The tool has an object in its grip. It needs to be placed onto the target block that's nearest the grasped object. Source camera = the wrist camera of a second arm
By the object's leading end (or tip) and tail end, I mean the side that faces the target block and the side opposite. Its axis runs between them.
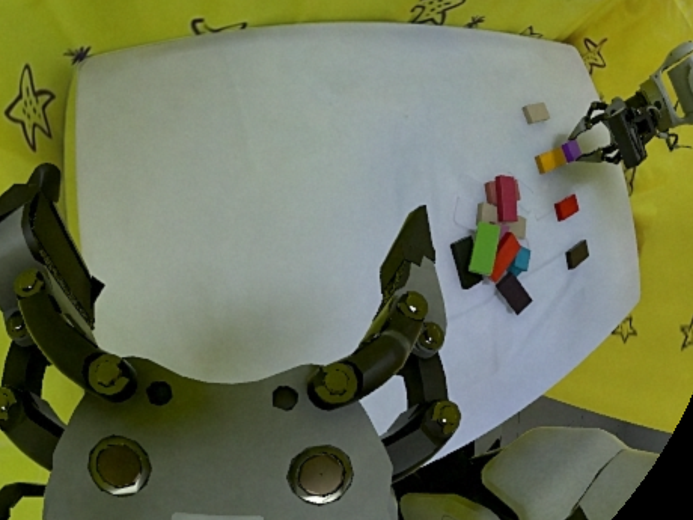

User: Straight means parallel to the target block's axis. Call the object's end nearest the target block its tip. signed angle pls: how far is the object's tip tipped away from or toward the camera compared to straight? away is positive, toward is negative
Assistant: -13°
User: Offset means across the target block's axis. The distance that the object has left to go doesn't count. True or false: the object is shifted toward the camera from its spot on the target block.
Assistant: False
